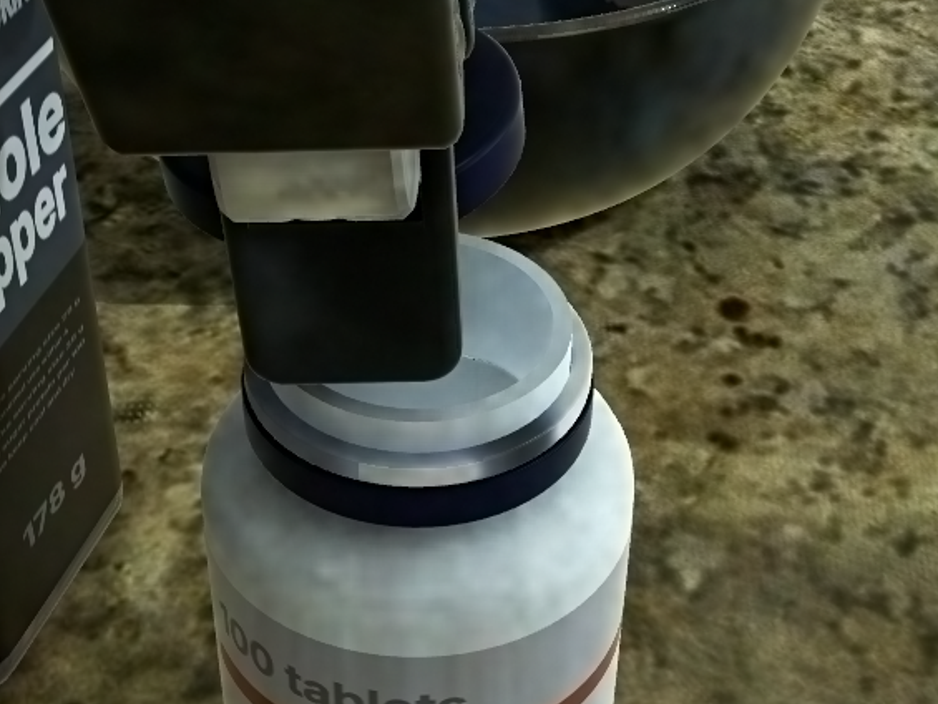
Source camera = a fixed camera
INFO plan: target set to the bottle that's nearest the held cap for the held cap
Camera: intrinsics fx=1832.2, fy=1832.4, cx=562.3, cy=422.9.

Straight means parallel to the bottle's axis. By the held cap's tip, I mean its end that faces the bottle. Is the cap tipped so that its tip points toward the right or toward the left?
Its tip points toward the right.

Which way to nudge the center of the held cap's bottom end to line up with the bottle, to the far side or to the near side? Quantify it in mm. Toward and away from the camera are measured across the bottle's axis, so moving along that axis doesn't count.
12.4 mm to the near side

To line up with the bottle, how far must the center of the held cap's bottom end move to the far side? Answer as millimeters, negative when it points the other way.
-12.4

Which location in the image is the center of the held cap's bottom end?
(345,147)

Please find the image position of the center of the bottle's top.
(418,319)

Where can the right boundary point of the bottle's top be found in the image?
(573,317)

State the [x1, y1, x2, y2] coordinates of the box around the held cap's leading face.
[164, 50, 524, 259]

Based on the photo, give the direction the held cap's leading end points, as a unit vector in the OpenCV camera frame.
[0.07, 0.73, 0.68]

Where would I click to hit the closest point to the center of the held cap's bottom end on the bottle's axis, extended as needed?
(418,213)

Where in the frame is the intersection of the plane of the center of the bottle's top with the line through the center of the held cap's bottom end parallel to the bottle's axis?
(349,251)
